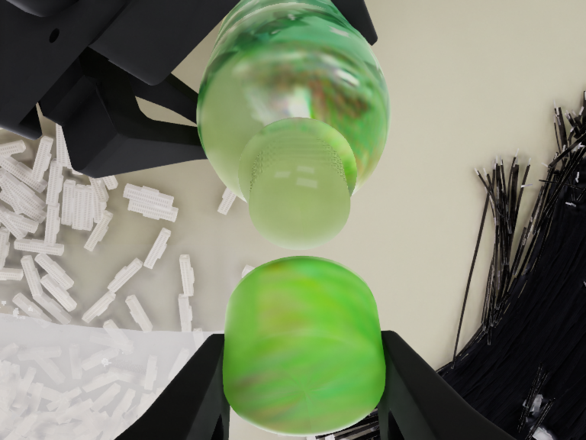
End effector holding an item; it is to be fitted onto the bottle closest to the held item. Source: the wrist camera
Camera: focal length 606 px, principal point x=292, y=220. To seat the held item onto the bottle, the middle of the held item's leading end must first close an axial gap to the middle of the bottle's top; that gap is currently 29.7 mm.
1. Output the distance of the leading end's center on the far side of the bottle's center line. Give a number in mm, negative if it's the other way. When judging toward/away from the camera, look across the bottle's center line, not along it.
8
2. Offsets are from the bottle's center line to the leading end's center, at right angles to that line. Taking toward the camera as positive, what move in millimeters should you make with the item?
8 mm
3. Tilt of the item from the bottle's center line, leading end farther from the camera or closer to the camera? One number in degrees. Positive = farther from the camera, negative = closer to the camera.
-7
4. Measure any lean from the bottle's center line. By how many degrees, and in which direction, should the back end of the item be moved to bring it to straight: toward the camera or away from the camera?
7°, toward the camera
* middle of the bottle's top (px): x=299, y=206
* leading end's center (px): x=301, y=312
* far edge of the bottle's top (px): x=301, y=250
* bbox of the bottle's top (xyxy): [248, 159, 350, 250]
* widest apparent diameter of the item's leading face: 150 px
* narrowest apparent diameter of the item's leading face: 107 px
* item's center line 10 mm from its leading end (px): x=302, y=350
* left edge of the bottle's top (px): x=248, y=209
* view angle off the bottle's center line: 28°
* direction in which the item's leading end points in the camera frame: [-0.02, -0.59, 0.80]
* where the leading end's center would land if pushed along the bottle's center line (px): x=298, y=236
